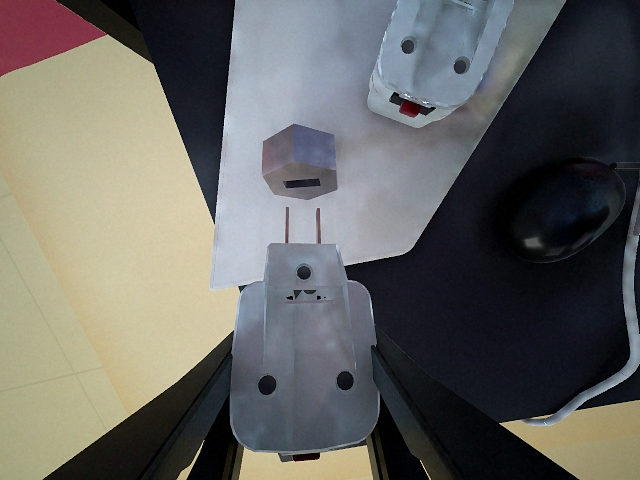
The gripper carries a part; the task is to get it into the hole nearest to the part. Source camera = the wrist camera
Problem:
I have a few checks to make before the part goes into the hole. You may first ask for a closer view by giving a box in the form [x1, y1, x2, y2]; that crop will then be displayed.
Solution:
[170, 150, 400, 380]
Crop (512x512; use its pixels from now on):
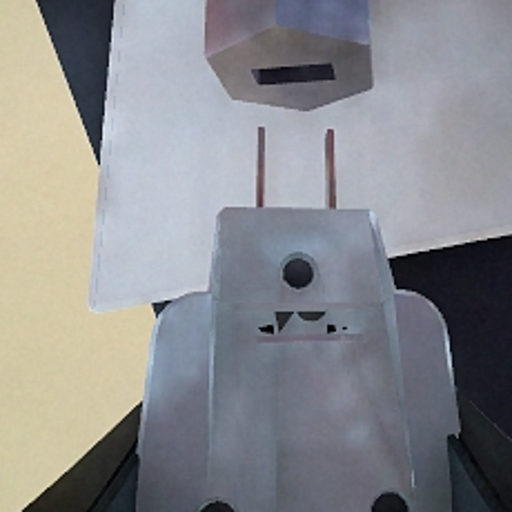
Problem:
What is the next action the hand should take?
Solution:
Twist the part 13° anticlockwise, as seen from its tail end. Shift the part 1 mm toward the viewer. Then push it straight in.
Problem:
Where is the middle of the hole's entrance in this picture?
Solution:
(293, 74)
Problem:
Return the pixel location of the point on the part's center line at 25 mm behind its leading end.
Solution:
(296, 266)
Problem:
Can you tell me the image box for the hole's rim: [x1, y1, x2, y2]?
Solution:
[250, 63, 335, 85]
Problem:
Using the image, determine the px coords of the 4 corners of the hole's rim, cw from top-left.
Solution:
(250, 69), (332, 63), (335, 79), (258, 85)
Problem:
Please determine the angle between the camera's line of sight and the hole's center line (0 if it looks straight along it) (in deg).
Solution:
62
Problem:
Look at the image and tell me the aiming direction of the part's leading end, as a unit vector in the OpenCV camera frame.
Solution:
[-0.02, -0.95, 0.30]
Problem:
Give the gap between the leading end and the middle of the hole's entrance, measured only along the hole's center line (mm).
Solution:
12
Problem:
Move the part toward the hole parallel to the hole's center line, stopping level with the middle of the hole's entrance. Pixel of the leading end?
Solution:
(294, 76)
